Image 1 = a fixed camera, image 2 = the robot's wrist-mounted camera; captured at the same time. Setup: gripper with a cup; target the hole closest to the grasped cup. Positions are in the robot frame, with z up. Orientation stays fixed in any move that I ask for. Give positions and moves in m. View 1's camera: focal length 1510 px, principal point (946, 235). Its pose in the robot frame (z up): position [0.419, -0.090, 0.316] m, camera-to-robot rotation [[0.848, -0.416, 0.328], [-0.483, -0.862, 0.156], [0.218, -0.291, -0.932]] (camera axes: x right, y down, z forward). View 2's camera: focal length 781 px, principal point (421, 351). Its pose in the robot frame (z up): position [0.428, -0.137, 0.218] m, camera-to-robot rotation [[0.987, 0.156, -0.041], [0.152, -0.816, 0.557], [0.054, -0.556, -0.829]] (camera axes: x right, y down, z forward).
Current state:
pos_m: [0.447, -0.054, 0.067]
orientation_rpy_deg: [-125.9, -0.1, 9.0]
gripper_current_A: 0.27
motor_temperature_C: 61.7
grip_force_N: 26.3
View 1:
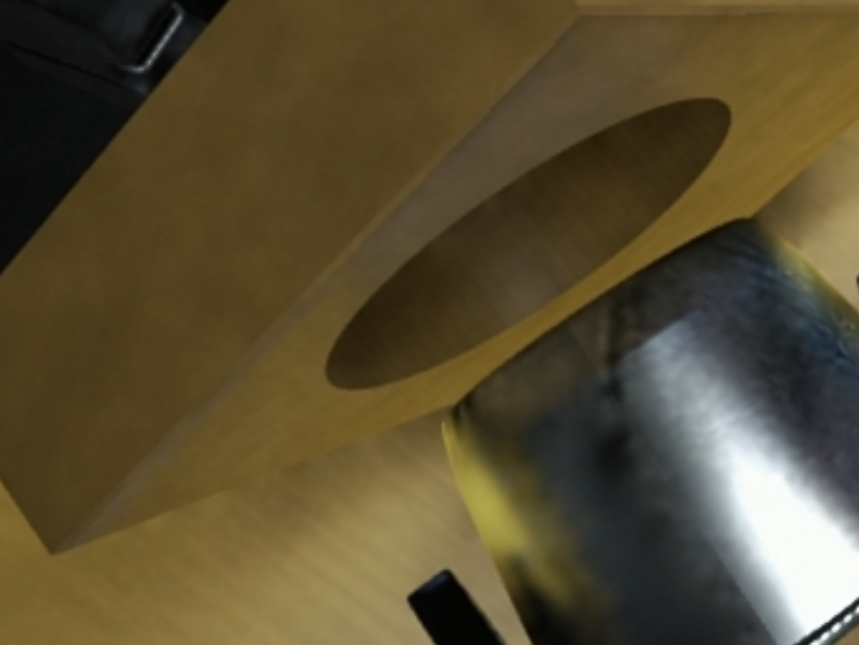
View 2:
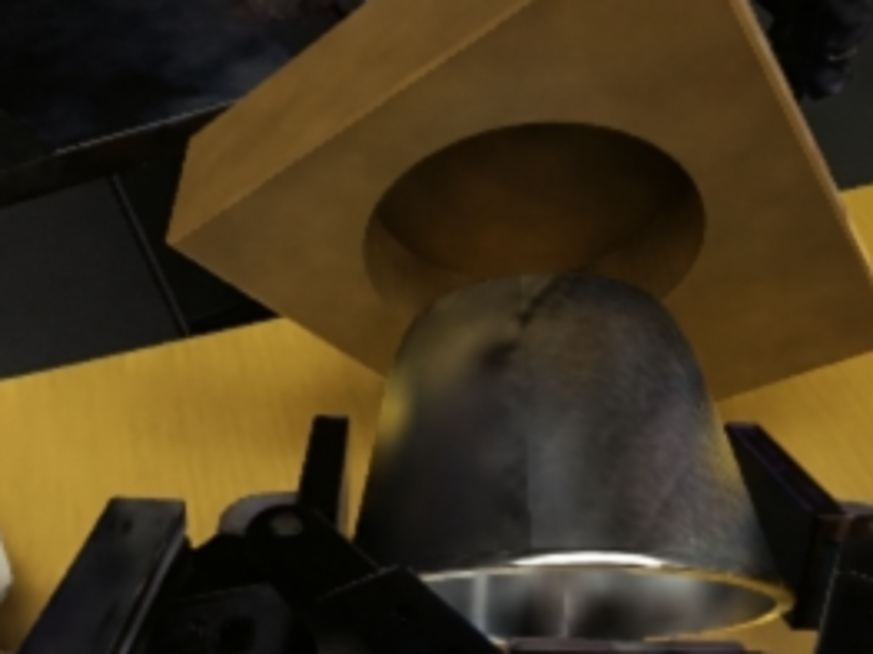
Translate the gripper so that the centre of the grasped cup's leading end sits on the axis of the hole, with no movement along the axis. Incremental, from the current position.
[-0.003, 0.000, 0.016]
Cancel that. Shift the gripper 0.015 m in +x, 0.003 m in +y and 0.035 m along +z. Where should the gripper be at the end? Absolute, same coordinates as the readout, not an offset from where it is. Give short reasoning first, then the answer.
Now at [0.447, -0.054, 0.067]
Move by [0.015, 0.003, 0.035]
x: 0.447 + 0.015 = 0.462
y: -0.054 + 0.003 = -0.051
z: 0.067 + 0.035 = 0.102
=> [0.462, -0.051, 0.102]
